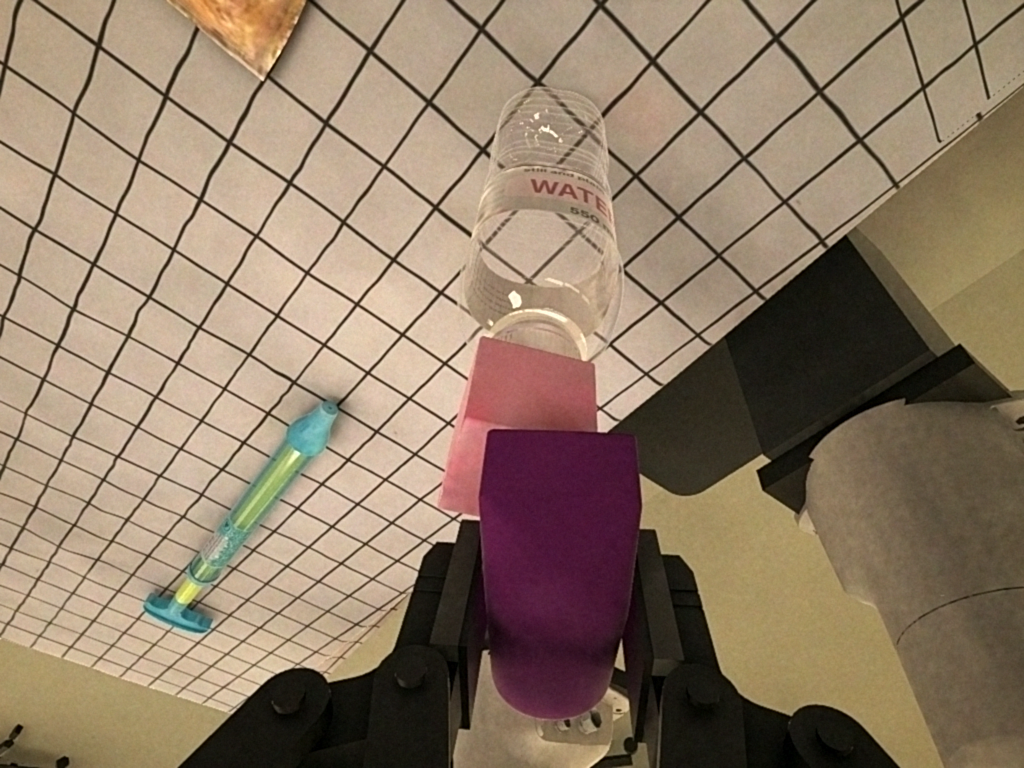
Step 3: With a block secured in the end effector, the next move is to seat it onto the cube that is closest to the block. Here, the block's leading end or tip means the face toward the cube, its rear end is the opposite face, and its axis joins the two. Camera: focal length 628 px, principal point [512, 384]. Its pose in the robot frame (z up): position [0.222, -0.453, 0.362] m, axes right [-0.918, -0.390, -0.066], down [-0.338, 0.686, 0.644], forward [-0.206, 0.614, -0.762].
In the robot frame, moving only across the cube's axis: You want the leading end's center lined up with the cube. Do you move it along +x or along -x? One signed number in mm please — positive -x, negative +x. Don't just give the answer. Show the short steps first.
Move right ≈ -11.0 mm, along [-0.92, -0.38, 0.00]
Move to the far side ≈ -0.1 mm, along [-0.38, 0.92, 0.00]
x: -11.0 × -0.92 + -0.1 × -0.38 = 10.2 mm
Final answer: -10.2
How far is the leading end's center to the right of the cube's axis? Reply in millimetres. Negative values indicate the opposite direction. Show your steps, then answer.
Leading end at [556, 515], cube at [513, 481]
Gap along the axis ≈ 9.6 mm
Pushed straight on, it lands at [556, 484]
Its miss has a component of 43.4 px right
Scale that way ≈ 3.96 px/mm
Offset = 43.4 / 3.96 = 11.0 mm
Final answer: 11.0
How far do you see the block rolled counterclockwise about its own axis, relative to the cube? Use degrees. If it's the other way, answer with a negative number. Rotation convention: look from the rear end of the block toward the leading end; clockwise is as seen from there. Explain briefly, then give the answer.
Across its leading end, its midline runs from [491, 511] to [621, 518]
Matched to the cube, that would run from [493, 501] to [617, 528]
So it's rolled about 15° counterclockwise
Final answer: 15
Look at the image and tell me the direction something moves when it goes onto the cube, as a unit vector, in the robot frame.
[0.00, 0.00, -1.00]
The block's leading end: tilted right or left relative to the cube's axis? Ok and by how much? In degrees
1° right
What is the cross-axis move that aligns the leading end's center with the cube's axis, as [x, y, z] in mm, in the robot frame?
[10.2, 4.1, 0.0]
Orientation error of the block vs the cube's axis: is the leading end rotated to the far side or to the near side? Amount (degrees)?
4° to the near side
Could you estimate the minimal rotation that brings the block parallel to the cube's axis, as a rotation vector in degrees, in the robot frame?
[4, 1, 0]
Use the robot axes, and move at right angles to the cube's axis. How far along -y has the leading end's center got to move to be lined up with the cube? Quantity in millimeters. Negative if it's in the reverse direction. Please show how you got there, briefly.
Move right ≈ -11.0 mm, along [-0.92, -0.38, 0.00]
Move to the far side ≈ -0.1 mm, along [-0.38, 0.92, 0.00]
y: -11.0 × -0.38 + -0.1 × 0.92 = 4.1 mm
Final answer: -4.1
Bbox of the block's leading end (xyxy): [486, 425, 637, 583]
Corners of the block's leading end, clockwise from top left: [486, 425], [637, 432], [609, 583], [496, 576]
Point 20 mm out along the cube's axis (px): [507, 548]
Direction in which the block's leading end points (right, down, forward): [0.08, -0.70, 0.71]
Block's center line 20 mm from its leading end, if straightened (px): [554, 589]
